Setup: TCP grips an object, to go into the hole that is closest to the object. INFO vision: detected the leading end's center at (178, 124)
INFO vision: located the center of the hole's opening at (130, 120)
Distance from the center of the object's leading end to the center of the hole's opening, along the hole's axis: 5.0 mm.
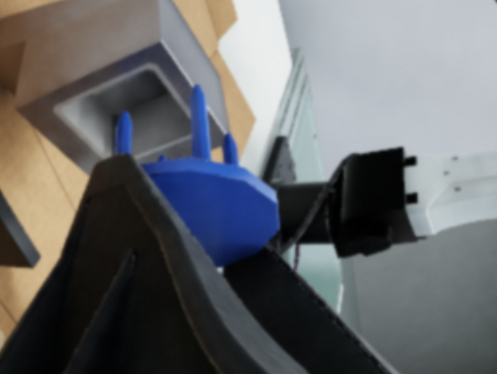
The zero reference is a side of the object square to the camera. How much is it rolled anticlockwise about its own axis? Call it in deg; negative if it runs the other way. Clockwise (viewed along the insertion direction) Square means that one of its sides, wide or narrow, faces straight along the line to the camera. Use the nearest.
25
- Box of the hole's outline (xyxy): [58, 67, 199, 164]
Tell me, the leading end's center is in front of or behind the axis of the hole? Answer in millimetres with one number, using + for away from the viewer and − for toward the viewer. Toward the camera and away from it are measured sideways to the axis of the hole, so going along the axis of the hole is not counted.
-2
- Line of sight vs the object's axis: 48°
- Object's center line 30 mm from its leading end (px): (181, 205)
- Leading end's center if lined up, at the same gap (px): (130, 132)
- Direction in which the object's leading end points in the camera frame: [-0.06, -0.81, 0.59]
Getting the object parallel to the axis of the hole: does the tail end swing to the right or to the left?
Right
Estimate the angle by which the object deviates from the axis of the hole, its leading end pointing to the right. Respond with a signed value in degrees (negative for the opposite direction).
3
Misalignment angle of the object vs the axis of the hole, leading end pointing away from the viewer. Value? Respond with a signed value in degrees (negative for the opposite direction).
0
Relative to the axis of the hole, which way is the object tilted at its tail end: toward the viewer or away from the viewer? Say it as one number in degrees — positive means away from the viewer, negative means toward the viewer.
0
